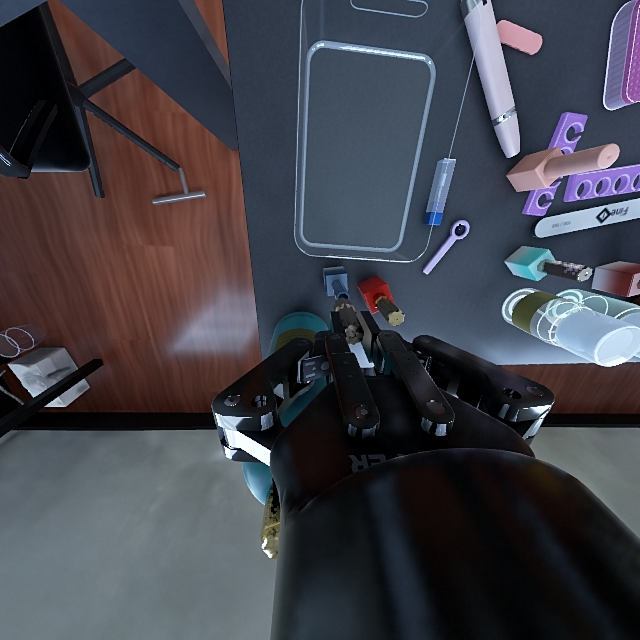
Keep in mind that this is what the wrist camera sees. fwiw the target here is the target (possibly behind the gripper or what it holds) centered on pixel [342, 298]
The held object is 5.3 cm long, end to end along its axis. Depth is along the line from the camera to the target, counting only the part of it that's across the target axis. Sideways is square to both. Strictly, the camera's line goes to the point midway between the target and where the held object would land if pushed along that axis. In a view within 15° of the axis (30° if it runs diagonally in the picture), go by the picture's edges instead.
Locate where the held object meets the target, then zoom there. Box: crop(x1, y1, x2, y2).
crop(290, 250, 390, 350)
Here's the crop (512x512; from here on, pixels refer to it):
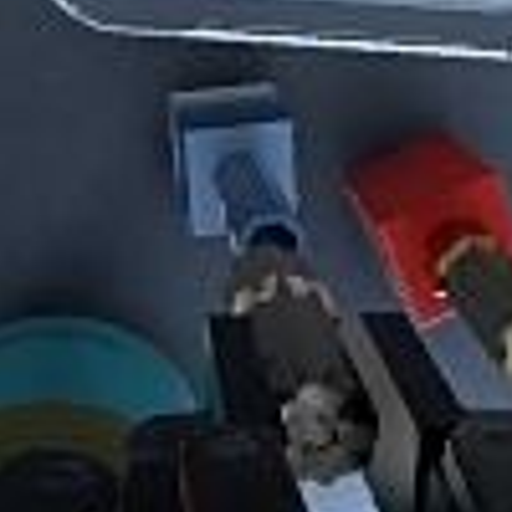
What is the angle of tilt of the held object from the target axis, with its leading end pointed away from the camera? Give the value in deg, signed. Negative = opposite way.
-2
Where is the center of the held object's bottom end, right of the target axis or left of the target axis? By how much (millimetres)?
3.0 mm left
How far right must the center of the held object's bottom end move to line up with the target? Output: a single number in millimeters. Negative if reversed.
3.0
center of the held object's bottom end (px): (269, 289)
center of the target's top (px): (270, 248)
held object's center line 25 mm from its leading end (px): (291, 349)
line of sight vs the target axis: 20°
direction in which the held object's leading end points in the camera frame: [-0.05, -0.42, 0.90]
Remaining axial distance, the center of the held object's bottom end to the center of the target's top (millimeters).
Unclear at this size: about 3 to 27 mm. A closer look would help.
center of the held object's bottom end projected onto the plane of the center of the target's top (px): (258, 261)
